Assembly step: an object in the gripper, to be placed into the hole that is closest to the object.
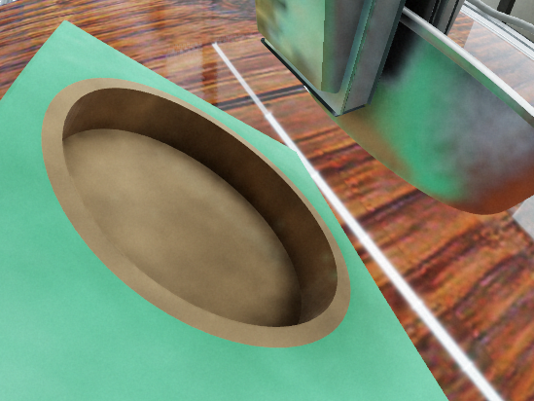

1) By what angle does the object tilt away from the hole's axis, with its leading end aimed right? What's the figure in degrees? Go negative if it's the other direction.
+3

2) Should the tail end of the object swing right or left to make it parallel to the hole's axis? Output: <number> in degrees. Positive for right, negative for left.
+3

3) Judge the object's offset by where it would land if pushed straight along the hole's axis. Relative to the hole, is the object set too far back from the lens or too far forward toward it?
Too far back from the lens, 13.5 mm.

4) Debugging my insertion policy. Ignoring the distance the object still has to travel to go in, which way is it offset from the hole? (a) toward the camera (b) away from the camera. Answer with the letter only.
b

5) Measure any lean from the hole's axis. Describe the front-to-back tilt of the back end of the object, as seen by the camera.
Leaning toward the camera

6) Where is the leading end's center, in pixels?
(393, 131)

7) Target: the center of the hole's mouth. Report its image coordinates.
(214, 187)

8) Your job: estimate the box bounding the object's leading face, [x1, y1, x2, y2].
[289, 58, 484, 219]

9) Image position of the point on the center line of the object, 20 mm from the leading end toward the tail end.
(448, 58)

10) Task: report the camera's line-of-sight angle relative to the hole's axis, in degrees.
63°

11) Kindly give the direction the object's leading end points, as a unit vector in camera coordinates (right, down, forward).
[-0.53, 0.77, 0.34]

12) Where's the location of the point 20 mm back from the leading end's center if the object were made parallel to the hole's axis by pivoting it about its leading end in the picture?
(450, 62)

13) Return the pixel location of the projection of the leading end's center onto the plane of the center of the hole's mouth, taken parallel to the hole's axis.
(304, 231)
